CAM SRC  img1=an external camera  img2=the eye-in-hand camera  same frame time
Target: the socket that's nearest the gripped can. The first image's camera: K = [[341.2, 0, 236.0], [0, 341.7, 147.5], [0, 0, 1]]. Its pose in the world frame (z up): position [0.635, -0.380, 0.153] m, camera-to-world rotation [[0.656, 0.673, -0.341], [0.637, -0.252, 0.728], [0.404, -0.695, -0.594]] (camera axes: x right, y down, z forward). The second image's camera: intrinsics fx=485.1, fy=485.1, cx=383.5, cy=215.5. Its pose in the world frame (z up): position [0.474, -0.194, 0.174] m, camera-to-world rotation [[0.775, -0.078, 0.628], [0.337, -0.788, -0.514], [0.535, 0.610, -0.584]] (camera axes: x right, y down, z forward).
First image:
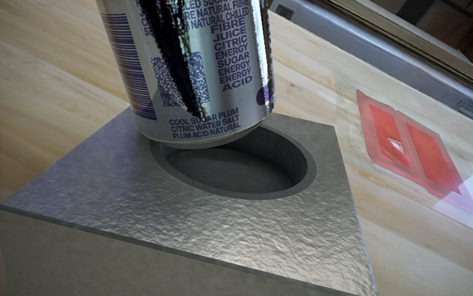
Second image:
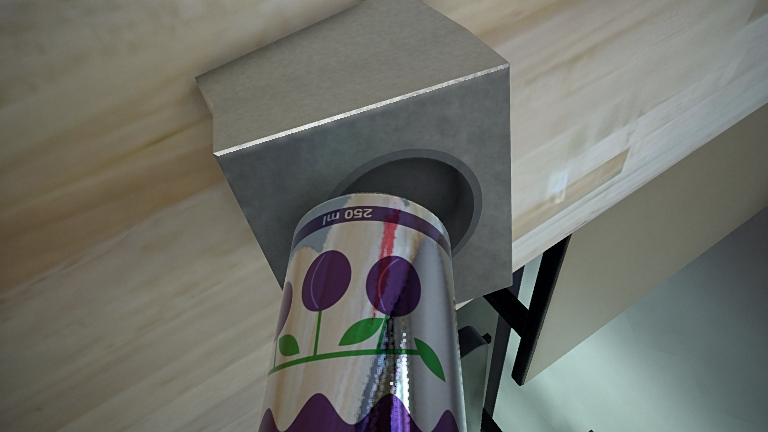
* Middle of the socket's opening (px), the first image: x=235, y=149
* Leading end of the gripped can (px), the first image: x=209, y=119
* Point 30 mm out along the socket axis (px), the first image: x=250, y=72
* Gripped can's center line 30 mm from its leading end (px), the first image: x=193, y=41
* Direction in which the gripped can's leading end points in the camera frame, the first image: [0.15, 0.85, 0.51]
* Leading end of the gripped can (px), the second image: x=372, y=236
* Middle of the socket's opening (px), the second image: x=402, y=223
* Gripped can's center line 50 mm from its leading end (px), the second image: x=365, y=374
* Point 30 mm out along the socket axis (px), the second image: x=429, y=281
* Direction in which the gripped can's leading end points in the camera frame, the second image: [0.02, -0.74, 0.67]
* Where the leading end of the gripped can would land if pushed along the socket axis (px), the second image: x=367, y=223
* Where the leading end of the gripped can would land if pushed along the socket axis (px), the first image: x=206, y=136
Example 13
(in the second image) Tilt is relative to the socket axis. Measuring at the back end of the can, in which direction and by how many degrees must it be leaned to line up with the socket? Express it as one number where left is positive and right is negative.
-18°
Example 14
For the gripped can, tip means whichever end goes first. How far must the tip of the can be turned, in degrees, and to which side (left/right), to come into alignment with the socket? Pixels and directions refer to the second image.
18 degrees, left
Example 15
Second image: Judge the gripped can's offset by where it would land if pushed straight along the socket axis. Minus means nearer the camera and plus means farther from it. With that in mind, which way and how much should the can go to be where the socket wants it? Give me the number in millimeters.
+6.9 mm
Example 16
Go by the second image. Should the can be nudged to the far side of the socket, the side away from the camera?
Yes
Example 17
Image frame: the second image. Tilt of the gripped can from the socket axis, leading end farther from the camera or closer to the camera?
Closer
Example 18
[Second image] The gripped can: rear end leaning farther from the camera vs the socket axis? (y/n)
Yes
